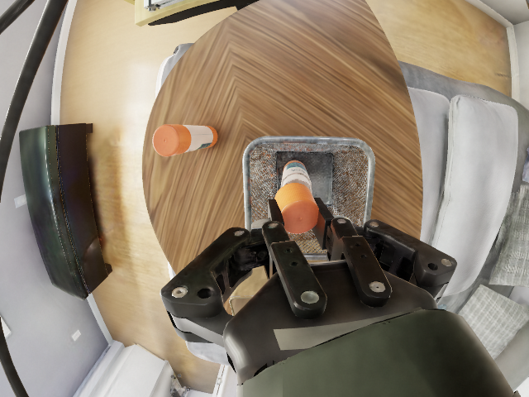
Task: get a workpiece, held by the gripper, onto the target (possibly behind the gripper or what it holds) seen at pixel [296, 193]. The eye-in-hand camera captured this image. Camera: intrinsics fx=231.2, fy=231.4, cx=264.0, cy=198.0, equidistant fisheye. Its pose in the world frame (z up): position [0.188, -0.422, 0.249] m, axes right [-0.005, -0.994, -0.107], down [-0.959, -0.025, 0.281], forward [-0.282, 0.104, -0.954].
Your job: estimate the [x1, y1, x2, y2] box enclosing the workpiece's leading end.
[274, 182, 311, 215]
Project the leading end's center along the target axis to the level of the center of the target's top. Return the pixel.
(293, 195)
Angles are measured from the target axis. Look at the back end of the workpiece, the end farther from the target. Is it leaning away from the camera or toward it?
Away
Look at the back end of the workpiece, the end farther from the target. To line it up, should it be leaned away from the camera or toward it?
Toward it
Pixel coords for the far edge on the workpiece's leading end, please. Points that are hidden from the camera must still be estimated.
(293, 215)
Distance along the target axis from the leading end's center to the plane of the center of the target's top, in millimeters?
Hard to tell from this far: about 2 to 21 mm. A closer look would help.
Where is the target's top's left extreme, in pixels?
(281, 194)
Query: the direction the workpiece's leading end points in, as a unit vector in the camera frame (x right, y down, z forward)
[-0.08, -0.50, 0.86]
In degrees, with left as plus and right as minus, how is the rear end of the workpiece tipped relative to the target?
-9°
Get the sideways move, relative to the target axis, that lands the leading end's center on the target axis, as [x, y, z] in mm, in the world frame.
[1.5, -3.0, 0.0]
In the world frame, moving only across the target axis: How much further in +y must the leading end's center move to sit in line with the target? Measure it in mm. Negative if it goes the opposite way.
-3.0
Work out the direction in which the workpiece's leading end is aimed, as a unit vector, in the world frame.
[0.24, 0.18, -0.95]
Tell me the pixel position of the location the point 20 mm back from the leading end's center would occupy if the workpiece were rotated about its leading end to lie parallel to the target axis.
(293, 208)
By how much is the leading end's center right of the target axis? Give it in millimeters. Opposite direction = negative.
-3.1
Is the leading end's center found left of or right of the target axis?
Left
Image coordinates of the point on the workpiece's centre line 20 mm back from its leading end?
(298, 214)
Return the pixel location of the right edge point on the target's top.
(312, 192)
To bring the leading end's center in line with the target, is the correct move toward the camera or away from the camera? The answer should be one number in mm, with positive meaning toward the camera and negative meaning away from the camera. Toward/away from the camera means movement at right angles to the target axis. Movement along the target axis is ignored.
1.2
